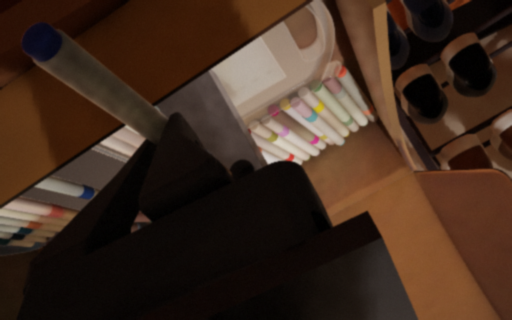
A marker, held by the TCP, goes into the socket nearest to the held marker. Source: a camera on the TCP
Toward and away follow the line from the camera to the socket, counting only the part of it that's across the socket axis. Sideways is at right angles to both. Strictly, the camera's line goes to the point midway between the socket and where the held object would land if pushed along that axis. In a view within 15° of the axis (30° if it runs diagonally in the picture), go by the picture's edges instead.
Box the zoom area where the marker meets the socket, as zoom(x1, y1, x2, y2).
zoom(170, 140, 270, 240)
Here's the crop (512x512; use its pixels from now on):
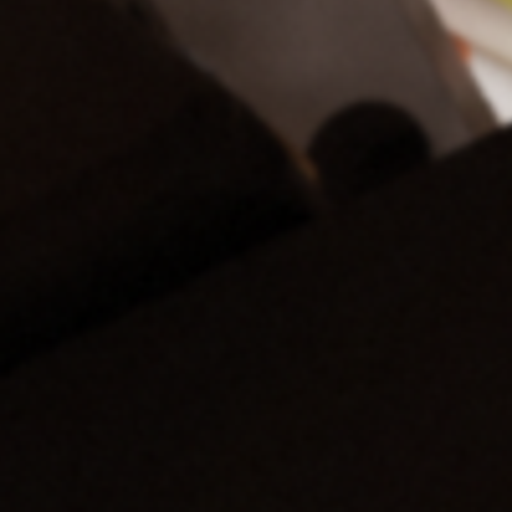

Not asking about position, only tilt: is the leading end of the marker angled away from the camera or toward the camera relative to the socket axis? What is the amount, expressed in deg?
Can't tell exactly from this view: somewhere between 15 degrees toward and 15 degrees away. A closer look or another angle would help.

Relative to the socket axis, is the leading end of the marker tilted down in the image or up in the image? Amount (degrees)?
Unclear from this view: somewhere between 7 degrees up and 23 degrees down. A closer look or another angle would help.

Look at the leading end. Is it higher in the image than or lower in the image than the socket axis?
lower

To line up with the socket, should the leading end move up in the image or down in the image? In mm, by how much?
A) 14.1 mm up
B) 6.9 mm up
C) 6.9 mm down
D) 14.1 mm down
B
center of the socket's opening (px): (366, 167)
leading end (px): (276, 195)
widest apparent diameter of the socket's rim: 140 px
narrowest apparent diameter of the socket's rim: 124 px
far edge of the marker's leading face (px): (238, 173)
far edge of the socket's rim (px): (311, 138)
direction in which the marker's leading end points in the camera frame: [0.29, 0.31, 0.91]
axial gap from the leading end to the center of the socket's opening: 20.1 mm
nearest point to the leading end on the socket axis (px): (287, 122)
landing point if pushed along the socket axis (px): (356, 235)
